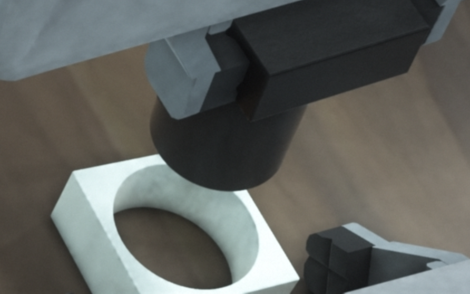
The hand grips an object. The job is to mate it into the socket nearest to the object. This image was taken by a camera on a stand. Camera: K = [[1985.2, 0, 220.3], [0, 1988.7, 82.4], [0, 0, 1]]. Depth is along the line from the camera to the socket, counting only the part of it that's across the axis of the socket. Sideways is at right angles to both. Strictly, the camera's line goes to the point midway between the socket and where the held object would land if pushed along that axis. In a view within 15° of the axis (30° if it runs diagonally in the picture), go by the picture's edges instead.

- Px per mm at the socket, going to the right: 3.8
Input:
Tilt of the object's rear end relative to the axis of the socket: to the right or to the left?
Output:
Left
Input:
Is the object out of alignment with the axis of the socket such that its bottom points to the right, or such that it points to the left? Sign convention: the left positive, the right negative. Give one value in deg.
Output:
-5
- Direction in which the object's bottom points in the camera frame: [-0.24, 0.62, 0.75]
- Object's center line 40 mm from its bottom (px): [257, 35]
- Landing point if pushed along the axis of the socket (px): [176, 207]
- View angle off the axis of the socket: 44°
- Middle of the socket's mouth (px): [186, 225]
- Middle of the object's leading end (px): [217, 134]
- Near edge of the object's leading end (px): [190, 183]
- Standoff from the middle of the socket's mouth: 31 mm
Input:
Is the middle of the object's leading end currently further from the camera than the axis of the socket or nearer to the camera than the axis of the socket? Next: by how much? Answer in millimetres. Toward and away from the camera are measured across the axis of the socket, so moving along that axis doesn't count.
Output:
Further, 4 mm
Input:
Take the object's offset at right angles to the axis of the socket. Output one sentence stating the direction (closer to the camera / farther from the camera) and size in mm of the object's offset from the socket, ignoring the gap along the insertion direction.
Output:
The object is 4 mm farther from the camera.
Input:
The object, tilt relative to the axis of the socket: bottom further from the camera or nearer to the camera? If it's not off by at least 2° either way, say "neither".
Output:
Further
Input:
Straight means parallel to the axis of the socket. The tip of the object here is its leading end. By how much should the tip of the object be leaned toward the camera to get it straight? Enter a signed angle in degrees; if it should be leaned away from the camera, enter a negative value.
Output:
7°
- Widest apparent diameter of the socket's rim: 155 px
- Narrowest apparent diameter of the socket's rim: 112 px
